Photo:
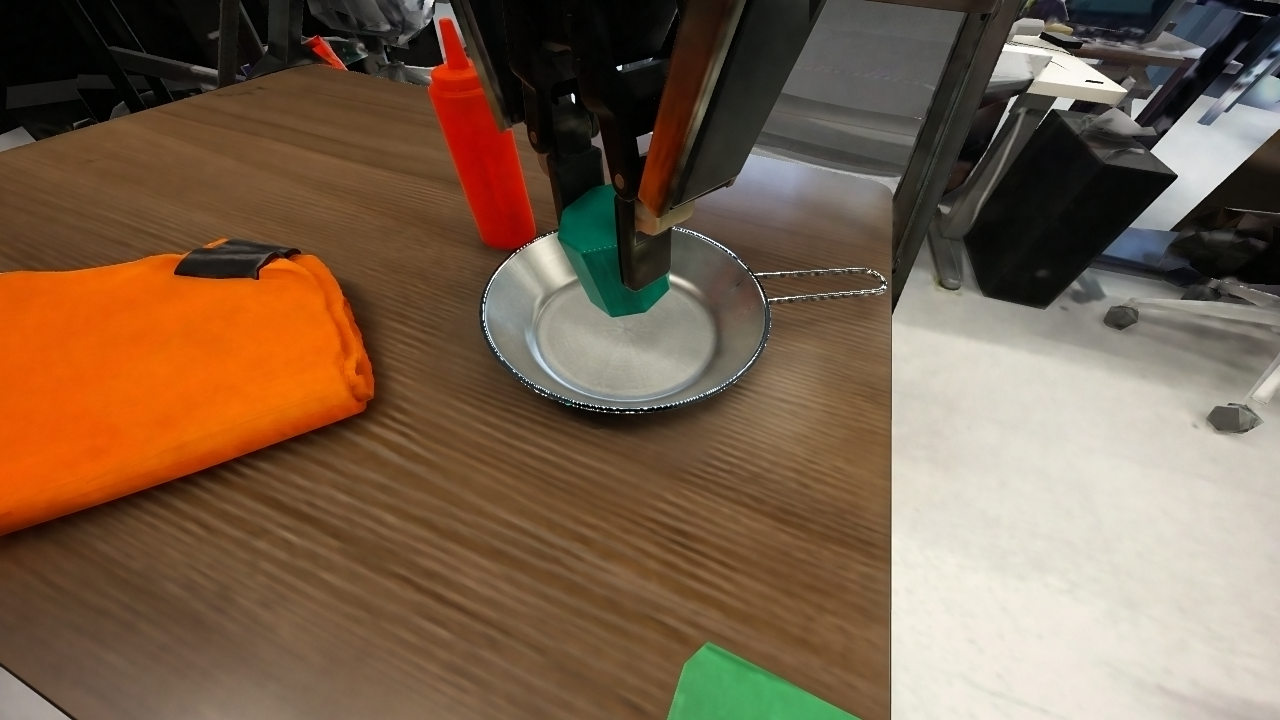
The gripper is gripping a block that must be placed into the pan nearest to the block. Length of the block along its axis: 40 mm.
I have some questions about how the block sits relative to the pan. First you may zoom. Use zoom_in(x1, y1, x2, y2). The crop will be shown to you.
zoom_in(320, 0, 920, 600)
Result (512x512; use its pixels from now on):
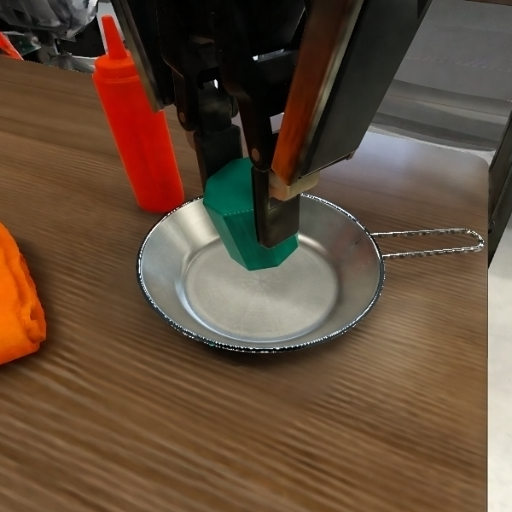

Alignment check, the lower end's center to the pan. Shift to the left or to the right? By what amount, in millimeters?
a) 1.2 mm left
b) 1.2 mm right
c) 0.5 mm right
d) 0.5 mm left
a

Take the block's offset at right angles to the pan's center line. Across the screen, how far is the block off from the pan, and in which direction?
1.2 mm to the right
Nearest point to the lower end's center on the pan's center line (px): [262, 239]
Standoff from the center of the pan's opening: 8.9 mm
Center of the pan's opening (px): [261, 252]

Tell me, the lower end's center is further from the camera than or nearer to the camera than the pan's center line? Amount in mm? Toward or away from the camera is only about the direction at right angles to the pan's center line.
2.2 mm nearer

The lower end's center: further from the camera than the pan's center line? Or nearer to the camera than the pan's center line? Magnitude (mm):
2.2 mm nearer
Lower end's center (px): [264, 242]
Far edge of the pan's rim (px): [264, 190]

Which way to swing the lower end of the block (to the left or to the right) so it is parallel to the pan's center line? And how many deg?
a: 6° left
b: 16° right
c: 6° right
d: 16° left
d

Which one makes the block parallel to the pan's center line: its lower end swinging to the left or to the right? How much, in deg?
16° left
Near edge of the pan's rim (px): [258, 347]
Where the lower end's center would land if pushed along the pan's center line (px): [264, 254]

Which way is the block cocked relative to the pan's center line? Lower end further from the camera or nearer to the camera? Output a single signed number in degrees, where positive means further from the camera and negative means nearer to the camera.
9

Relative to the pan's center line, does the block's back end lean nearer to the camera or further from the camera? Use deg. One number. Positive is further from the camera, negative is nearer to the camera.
-9
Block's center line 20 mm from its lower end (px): [254, 215]
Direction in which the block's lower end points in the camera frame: [0.24, 0.52, 0.82]
